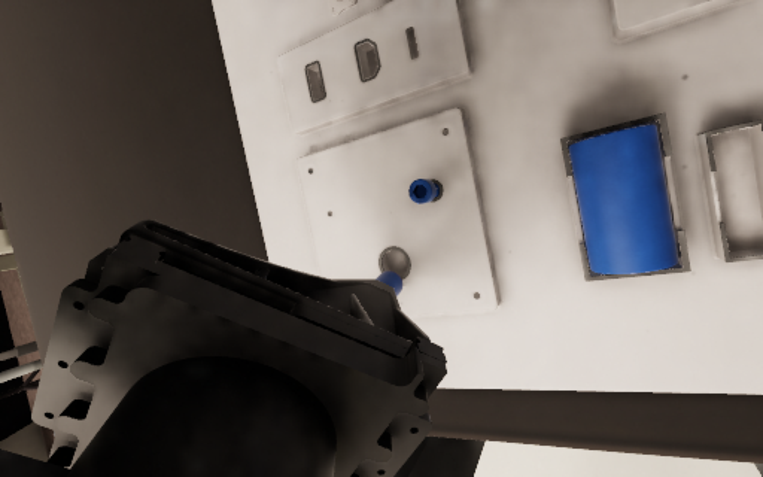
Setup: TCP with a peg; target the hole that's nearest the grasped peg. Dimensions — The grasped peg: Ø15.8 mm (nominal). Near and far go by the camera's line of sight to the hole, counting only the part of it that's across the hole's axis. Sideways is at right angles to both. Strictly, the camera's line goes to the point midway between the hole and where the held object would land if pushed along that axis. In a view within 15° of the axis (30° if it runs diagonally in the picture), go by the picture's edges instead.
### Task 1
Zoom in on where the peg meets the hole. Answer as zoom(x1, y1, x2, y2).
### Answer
zoom(300, 200, 450, 350)
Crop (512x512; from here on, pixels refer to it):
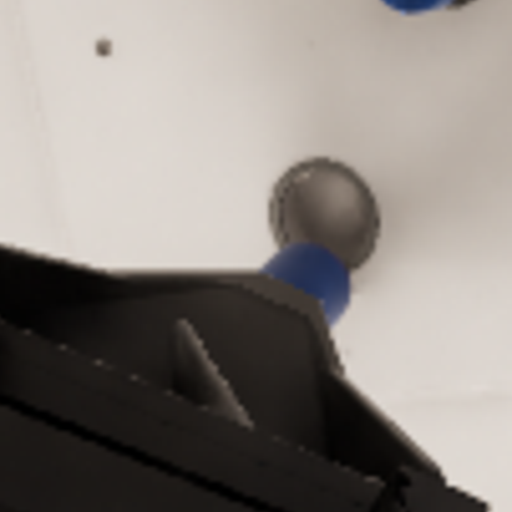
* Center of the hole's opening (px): (323,218)
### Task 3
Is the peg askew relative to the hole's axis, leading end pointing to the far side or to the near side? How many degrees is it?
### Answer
Unclear from this view: somewhere between 18 degrees to the near side and 12 degrees to the far side. I'd look again from closer, or from another side.
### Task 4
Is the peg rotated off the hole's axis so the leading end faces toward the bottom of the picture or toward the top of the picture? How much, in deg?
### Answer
Can't tell exactly from this view: somewhere between 29 degrees up and 0 degrees. I'd look again from closer, or from another side.
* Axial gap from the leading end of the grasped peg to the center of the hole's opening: 6 mm
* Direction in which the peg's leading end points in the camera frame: [0.32, -0.21, 0.92]
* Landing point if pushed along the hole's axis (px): (322,277)
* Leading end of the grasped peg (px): (308,285)
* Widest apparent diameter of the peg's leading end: 92 px
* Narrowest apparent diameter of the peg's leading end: 82 px
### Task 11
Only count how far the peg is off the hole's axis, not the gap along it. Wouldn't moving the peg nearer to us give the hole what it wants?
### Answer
Yes
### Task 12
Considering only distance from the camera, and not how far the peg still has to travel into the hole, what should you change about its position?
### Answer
Move it closer to the camera
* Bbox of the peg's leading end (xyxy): [265, 241, 352, 328]
